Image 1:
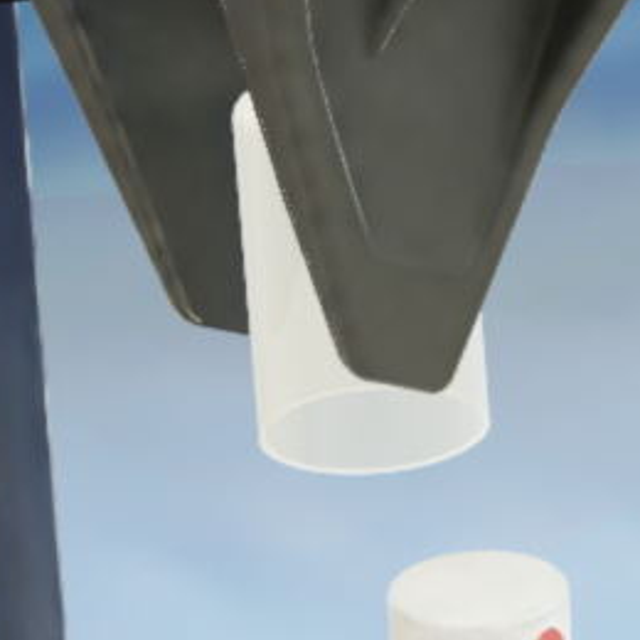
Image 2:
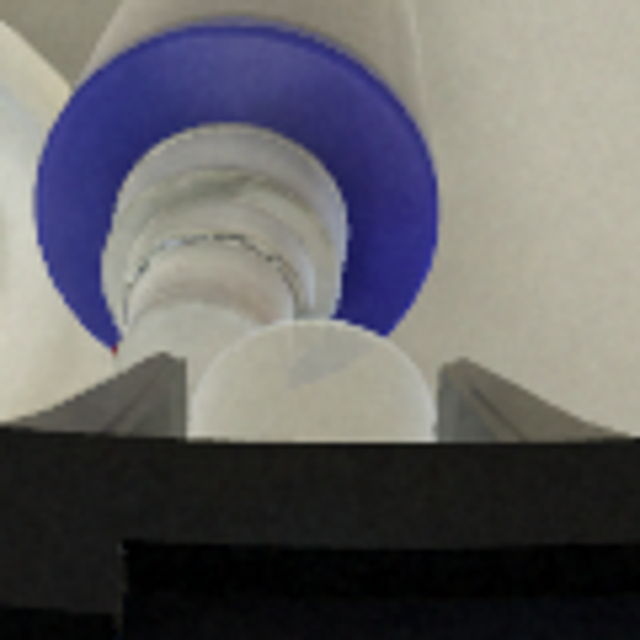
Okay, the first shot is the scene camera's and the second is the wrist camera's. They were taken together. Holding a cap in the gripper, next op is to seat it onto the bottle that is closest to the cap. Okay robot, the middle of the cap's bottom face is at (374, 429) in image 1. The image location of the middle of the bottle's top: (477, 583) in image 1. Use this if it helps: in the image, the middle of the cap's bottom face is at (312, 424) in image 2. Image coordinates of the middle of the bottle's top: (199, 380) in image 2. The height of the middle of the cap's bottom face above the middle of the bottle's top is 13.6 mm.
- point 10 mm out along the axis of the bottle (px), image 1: (471, 487)
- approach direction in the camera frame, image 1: [0.05, 0.92, 0.38]
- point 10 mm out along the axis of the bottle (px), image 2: (191, 422)
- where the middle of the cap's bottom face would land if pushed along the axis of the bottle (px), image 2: (315, 367)
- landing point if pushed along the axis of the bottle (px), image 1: (383, 559)
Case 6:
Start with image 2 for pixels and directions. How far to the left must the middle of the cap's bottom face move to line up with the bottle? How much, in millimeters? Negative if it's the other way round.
11
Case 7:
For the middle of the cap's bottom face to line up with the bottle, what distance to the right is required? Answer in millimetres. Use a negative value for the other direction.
-11
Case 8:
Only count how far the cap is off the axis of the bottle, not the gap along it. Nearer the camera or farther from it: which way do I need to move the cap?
Farther from it.
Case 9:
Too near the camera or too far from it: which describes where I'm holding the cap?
Too near the camera.
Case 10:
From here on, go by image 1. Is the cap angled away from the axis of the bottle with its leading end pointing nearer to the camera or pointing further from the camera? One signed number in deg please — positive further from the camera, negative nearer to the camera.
-0.2
